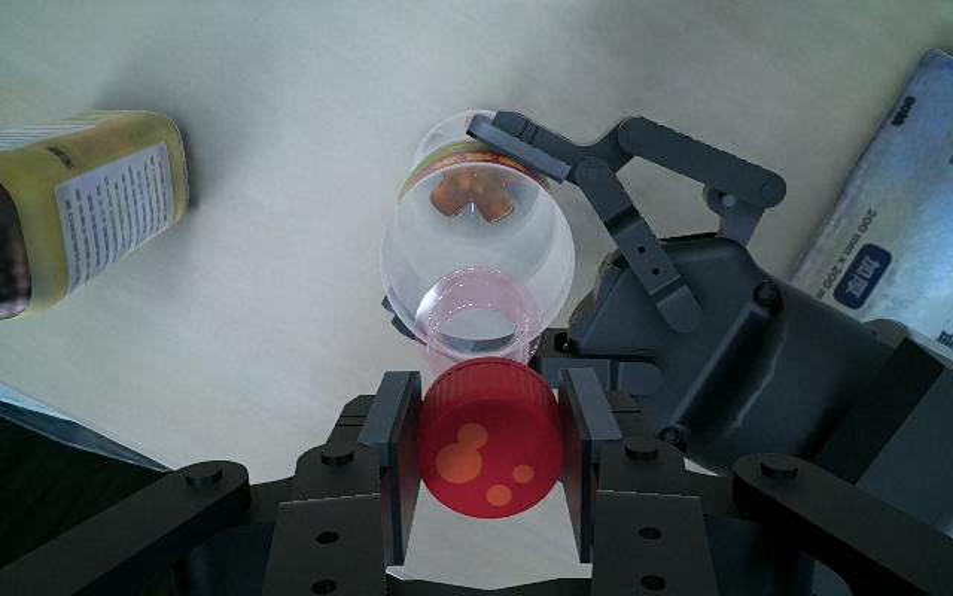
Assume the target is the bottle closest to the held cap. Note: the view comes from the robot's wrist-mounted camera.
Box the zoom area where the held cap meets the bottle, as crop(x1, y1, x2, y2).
crop(360, 270, 640, 550)
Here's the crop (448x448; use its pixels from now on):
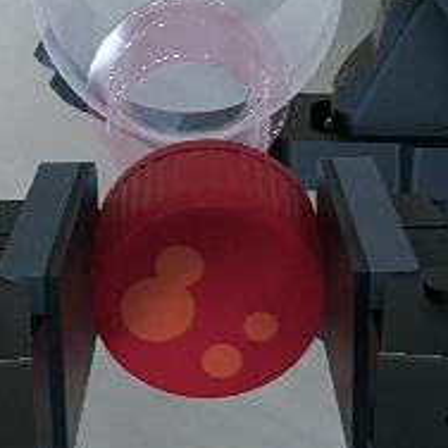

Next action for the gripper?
Shift the held cap 2 mm to the left and 4 mm toward the viewer. Then push it straight on.
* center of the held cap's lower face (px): (206,239)
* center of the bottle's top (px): (188,130)
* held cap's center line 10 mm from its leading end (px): (208,279)
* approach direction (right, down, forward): [-0.02, -0.34, 0.94]
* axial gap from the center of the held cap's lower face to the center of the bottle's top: 26 mm
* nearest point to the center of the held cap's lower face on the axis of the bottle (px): (192,210)
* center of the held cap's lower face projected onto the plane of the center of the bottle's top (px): (201,156)
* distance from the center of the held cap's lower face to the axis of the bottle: 5 mm
